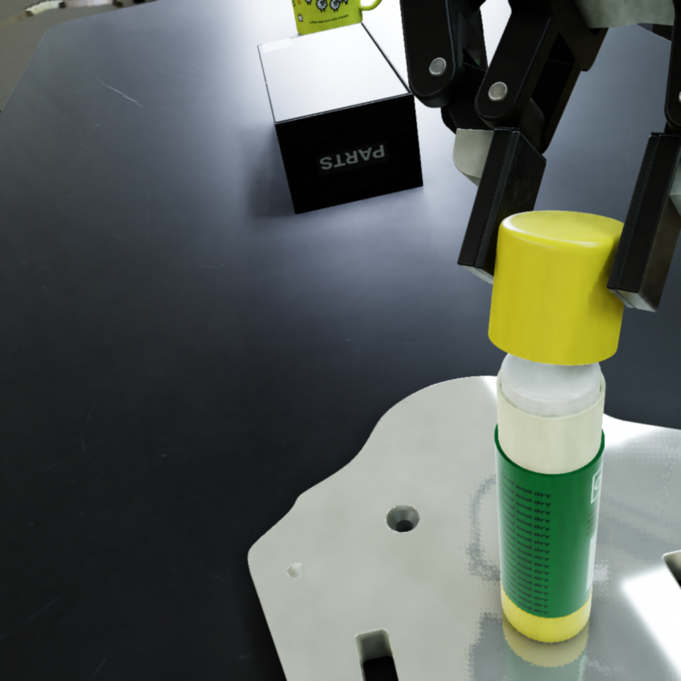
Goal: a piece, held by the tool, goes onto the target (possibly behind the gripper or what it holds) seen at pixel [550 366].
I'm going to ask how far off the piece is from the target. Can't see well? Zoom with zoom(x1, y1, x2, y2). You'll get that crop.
zoom(371, 100, 681, 410)
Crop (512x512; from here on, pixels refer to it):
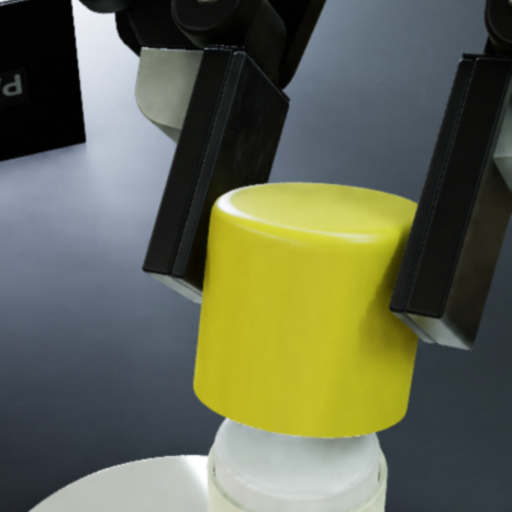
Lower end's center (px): [297, 395]
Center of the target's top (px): [295, 440]
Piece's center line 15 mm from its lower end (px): [309, 301]
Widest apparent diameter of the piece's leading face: 214 px
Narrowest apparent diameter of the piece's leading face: 78 px
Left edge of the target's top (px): [213, 437]
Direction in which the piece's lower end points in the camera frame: [0.00, 0.92, 0.40]
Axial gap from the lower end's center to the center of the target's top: 7.1 mm
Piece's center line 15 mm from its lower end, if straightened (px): [299, 314]
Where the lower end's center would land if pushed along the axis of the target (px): [297, 430]

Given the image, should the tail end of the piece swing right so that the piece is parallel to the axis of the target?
No

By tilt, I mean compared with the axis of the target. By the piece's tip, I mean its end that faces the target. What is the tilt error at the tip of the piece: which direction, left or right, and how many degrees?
Left, 6°

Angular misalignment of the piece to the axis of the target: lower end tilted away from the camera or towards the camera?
Towards

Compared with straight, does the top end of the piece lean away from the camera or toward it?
away

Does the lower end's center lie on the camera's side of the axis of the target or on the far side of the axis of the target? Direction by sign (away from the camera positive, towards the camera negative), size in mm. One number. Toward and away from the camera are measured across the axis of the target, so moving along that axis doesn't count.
2.4
